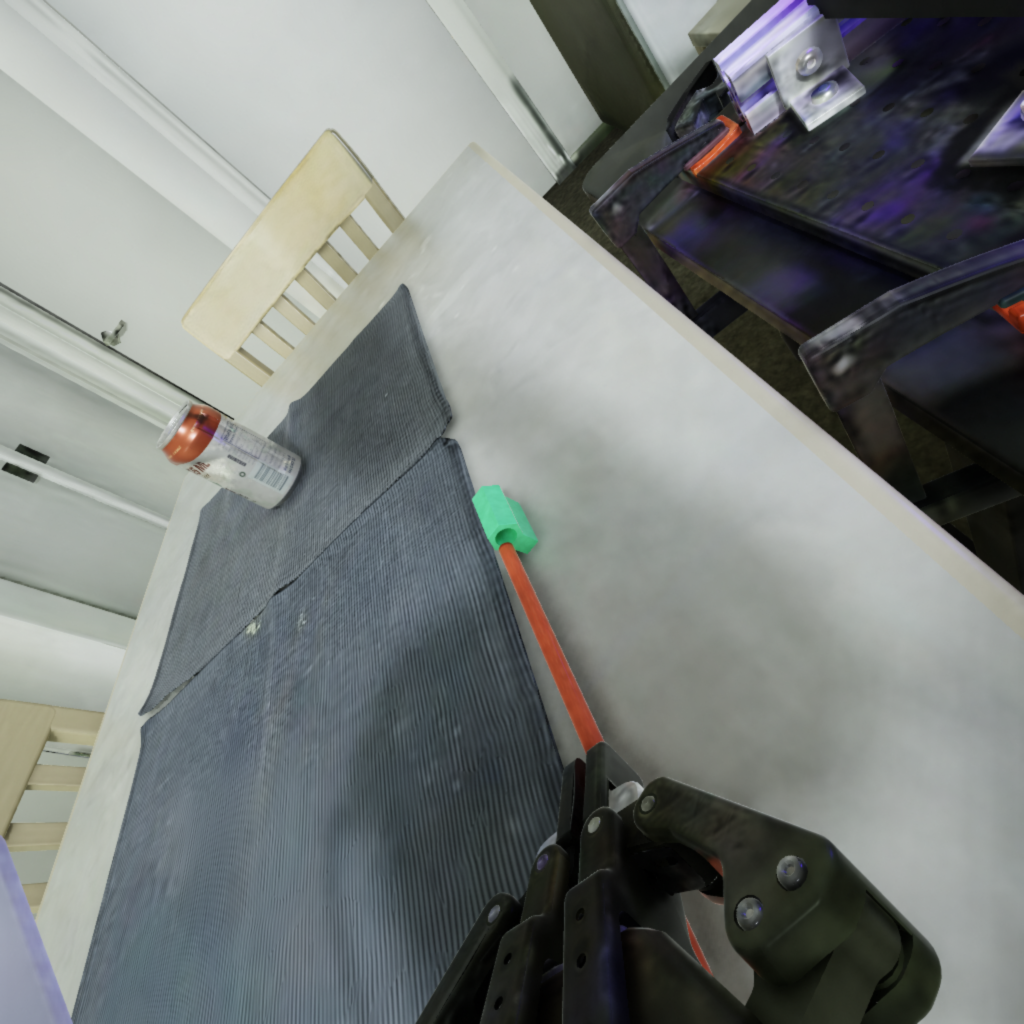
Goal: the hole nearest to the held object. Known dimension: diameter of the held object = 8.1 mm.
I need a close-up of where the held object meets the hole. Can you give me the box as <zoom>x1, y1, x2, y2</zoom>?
<zoom>460, 490, 560, 590</zoom>
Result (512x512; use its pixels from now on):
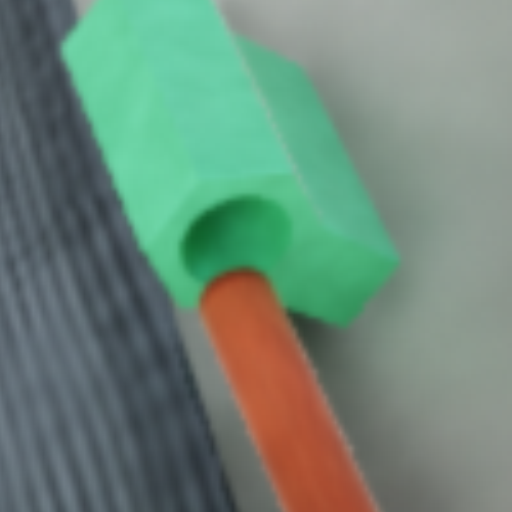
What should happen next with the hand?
Move the held object 2.4 mm right and 5.4 mm toward the camera. Then guide it straight in.
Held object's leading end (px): [234, 295]
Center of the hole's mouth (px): [236, 241]
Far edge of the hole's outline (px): [252, 279]
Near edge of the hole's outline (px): [219, 202]
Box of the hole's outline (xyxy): [180, 195, 292, 286]
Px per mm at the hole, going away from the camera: 7.2
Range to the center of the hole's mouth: 28.1 cm
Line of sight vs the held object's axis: 45.1°
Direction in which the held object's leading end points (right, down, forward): [-0.30, -0.60, 0.74]
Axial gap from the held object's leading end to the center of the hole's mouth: 1.5 mm
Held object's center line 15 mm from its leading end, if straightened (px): [277, 394]
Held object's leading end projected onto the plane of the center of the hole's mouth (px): [230, 286]
